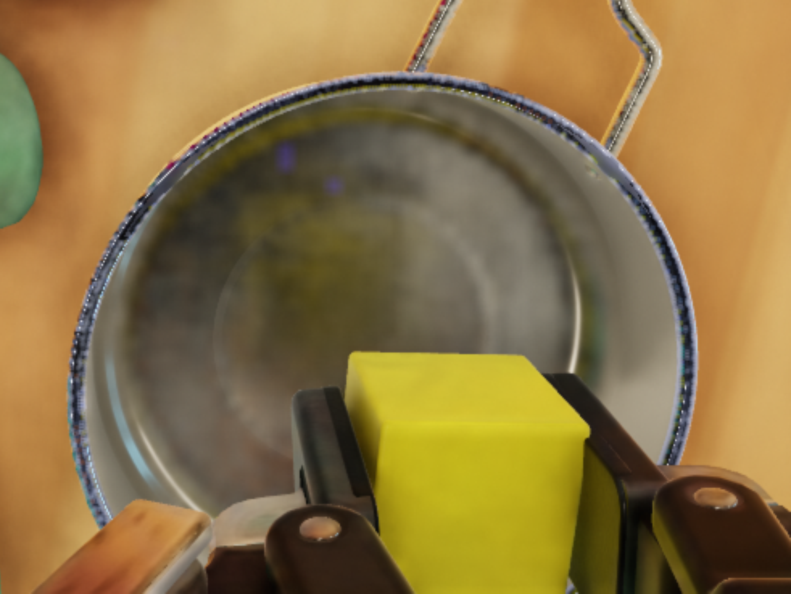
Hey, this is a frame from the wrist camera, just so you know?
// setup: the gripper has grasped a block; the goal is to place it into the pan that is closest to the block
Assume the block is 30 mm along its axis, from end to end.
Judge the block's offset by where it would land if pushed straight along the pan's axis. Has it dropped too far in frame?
Yes
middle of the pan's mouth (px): (393, 394)
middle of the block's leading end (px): (426, 441)
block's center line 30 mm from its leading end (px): (489, 532)
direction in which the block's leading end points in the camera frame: [-0.13, -0.18, 0.98]
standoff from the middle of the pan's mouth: 4.0 mm
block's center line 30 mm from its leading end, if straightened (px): (486, 535)
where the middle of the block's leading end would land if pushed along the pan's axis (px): (420, 431)
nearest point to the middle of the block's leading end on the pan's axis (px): (399, 404)
